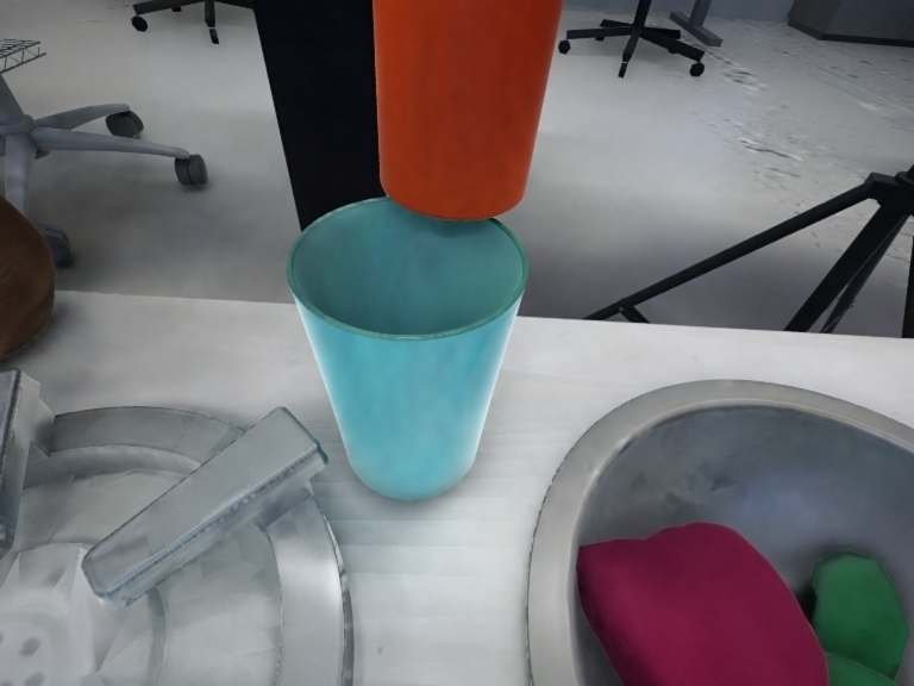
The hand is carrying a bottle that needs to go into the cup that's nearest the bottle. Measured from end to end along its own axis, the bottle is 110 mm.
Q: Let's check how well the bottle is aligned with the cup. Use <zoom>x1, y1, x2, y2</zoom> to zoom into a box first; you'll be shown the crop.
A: <zoom>140, 0, 670, 530</zoom>
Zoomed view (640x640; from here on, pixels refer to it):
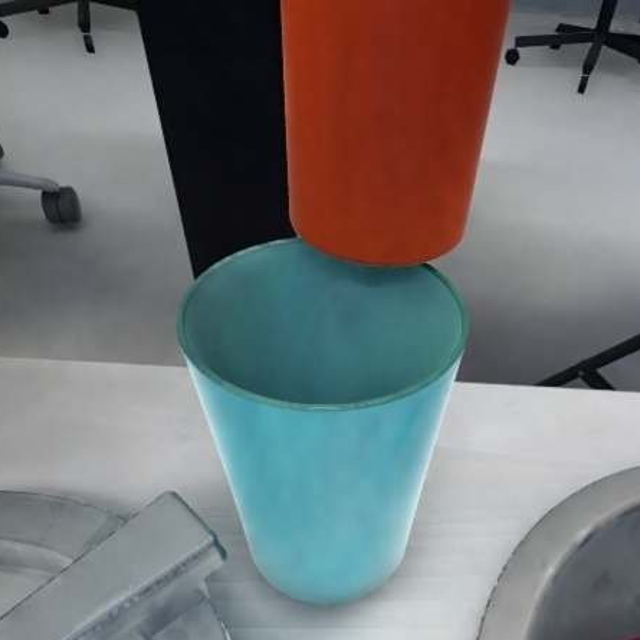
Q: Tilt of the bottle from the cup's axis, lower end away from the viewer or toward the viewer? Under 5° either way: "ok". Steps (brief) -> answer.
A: Lower end at (377, 224)
30 mm back along its center line: (392, 43)
If it were straight, that would be at (388, 43)
The difference has a component of 0.7 px away from the viewer
At about 1.64 px/mm, that's 0.7 / 1.64 = 0.4 mm
Its rear end leans asin(0.4 / 30) = 1° that way, so its lower end points toward the viewer
So: ok
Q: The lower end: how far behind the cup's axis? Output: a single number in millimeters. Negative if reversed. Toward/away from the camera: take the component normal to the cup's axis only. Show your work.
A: Lower end at (377, 224), cup at (326, 307)
Gap along the axis ≈ 1.9 mm
Pushed straight in, it lands at (377, 233)
Its miss has a component of 75.2 px away from the viewer
Scale that way ≈ 2.96 px/mm
Offset = 75.2 / 2.96 = 25.4 mm
So: 25.4
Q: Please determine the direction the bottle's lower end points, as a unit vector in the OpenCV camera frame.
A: [-0.08, 0.70, 0.70]
